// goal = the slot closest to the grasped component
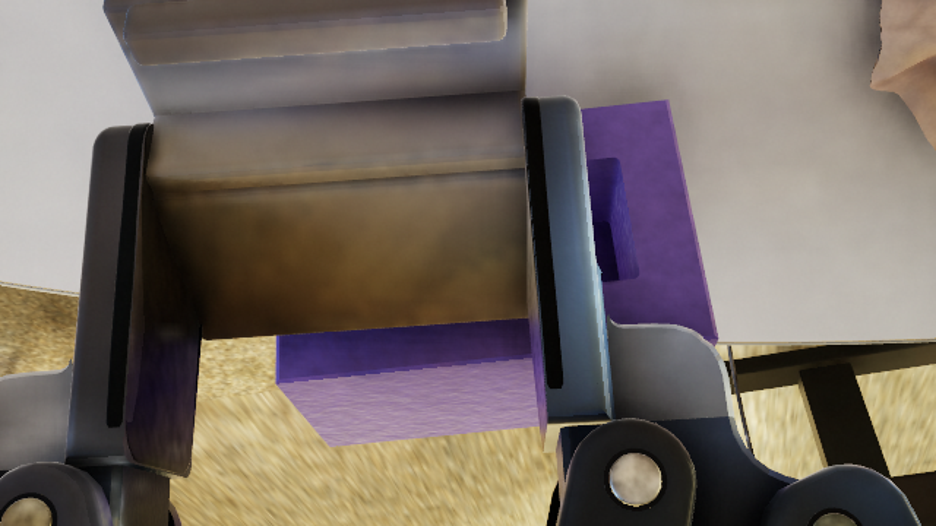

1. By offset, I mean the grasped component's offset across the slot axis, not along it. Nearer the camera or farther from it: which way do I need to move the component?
Farther from it.
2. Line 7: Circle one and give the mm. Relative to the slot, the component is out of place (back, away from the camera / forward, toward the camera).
Forward, toward the camera, 6.6 mm
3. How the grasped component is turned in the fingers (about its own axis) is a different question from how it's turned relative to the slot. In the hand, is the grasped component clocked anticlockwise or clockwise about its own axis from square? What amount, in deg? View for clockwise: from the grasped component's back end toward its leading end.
Anticlockwise, 1 degree
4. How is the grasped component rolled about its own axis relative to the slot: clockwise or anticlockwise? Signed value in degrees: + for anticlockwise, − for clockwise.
-1
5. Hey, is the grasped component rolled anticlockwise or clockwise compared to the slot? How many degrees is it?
Clockwise, 1 degree
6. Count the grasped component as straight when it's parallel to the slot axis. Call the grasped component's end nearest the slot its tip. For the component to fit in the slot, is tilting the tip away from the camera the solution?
Yes
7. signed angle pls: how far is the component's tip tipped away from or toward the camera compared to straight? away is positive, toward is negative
-7°
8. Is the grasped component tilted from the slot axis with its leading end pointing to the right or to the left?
Left
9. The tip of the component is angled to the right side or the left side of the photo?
It is angled to the left side.
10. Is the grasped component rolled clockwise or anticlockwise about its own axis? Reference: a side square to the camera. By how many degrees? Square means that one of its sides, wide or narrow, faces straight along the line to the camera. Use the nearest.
Clockwise, 11 degrees
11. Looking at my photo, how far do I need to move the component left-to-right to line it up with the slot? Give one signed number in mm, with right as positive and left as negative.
+16.9 mm
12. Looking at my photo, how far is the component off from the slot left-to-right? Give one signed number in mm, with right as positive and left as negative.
-16.9 mm
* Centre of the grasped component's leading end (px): [368, 268]
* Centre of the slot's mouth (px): [482, 231]
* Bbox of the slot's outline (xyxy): [334, 156, 640, 309]
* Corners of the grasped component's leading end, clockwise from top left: [214, 220], [520, 199], [534, 321], [201, 344]
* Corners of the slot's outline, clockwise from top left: [334, 187], [619, 156], [640, 278], [337, 309]
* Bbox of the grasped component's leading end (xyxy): [201, 199, 534, 344]
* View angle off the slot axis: 27 degrees
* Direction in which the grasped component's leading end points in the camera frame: [0.04, 0.54, 0.84]
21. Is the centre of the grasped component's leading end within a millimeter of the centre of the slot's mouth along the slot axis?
No
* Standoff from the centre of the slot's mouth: 10.5 mm
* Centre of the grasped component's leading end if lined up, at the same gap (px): [478, 197]
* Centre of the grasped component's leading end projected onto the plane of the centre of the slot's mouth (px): [380, 298]
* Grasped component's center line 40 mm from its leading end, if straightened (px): [298, 96]
